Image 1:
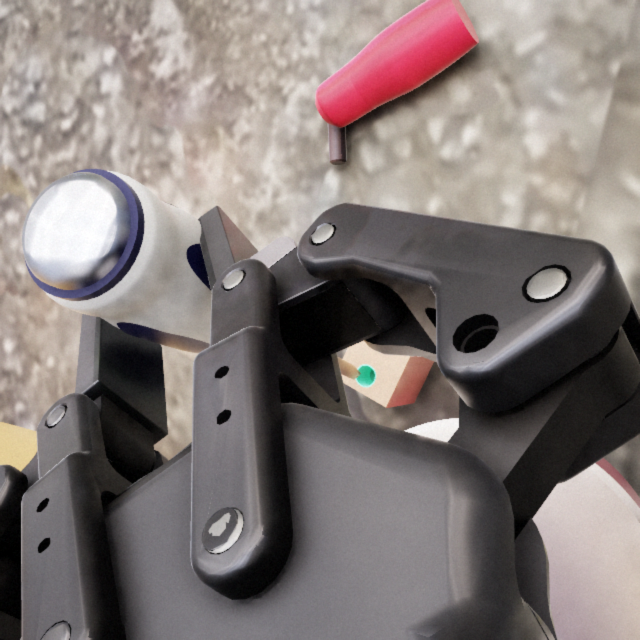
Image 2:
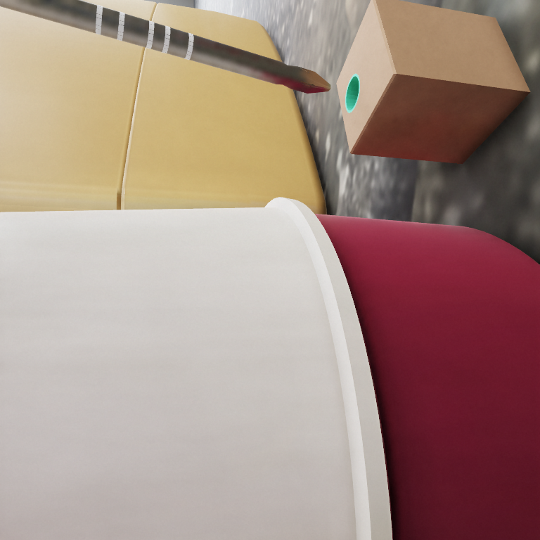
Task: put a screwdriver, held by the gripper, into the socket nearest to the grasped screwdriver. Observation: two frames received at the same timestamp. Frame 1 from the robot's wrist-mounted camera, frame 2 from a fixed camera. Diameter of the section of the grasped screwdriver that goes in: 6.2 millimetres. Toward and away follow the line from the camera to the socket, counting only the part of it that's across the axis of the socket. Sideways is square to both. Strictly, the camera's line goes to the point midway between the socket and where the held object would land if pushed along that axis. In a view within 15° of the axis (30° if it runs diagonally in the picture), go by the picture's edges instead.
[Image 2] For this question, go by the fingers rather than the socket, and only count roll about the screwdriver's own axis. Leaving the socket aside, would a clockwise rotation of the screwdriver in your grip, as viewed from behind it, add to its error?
No
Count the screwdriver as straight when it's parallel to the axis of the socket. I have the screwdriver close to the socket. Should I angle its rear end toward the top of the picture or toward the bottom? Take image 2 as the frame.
Bottom
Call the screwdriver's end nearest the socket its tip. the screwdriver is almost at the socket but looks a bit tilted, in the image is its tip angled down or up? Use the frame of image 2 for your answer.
its tip is angled down.
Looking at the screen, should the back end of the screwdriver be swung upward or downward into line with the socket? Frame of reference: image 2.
downward
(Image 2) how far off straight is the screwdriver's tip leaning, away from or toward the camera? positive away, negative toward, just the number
+10°
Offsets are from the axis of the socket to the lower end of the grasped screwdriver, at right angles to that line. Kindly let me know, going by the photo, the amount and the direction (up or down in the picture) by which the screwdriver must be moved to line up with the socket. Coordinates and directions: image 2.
Down, 1 mm
